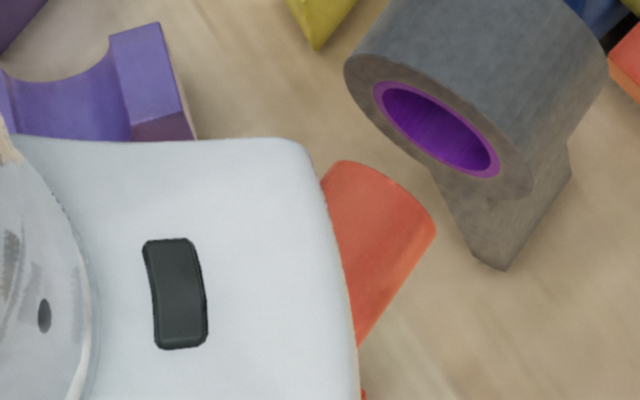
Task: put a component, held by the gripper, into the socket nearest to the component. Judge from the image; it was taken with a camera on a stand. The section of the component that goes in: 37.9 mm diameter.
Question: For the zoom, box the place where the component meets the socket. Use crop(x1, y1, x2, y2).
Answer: crop(280, 70, 530, 320)
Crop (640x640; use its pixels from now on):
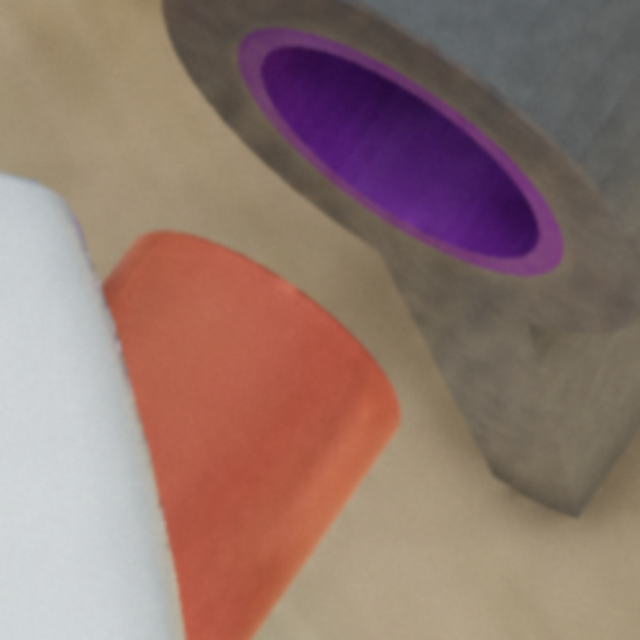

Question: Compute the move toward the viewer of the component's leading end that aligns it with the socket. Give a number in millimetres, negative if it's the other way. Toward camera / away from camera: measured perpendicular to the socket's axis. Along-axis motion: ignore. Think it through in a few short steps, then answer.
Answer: Leading end at [266, 333], socket at [399, 153]
Gap along the axis ≈ 27.6 mm
Pushed straight in, it lands at [397, 151]
Its miss has a component of 0.8 px toward the viewer
Scale that way ≈ 2.92 px/mm
Offset = 0.8 / 2.92 = 0.3 mm
Answer: -0.3

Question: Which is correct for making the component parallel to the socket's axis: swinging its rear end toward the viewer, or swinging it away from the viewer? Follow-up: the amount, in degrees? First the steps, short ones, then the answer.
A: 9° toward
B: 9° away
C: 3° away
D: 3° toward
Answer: Leading end at [266, 333]
10 mm back along its center line: [218, 400]
If it were straight, that would be at [218, 401]
The difference has a component of 1.2 px toward the viewer
At about 2.47 px/mm, that's 1.2 / 2.47 = 0.5 mm
Its rear end leans asin(0.5 / 10) = 3° that way, so its leading end points away from the viewer
Answer: C

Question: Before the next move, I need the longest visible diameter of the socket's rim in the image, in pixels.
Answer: 331

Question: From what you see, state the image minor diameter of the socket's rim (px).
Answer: 112

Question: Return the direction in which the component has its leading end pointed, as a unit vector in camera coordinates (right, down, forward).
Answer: [0.56, -0.76, 0.33]

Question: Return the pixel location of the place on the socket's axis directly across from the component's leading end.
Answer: [268, 336]
